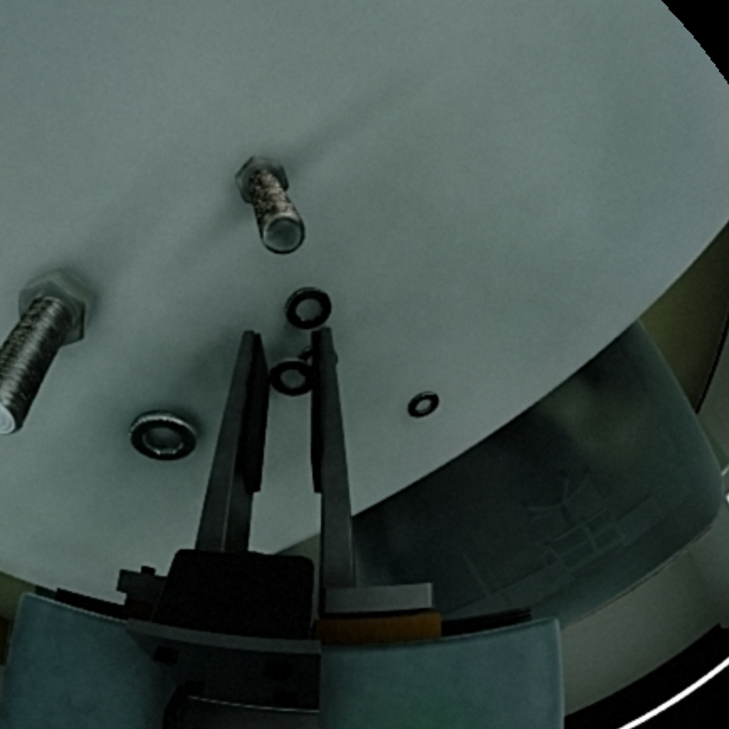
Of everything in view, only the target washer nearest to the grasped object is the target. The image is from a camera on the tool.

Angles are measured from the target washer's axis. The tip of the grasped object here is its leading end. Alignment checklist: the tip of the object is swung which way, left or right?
right

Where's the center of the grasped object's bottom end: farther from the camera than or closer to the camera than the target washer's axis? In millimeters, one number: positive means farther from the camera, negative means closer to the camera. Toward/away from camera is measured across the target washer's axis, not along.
-8

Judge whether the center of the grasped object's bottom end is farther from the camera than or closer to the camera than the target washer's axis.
Closer
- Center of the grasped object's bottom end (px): [293, 376]
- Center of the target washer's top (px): [317, 362]
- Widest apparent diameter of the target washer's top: 43 px
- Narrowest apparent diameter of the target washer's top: 32 px
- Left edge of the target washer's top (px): [297, 368]
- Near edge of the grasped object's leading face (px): [287, 357]
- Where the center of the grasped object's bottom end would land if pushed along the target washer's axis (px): [288, 356]
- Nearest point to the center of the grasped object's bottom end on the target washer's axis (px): [323, 382]
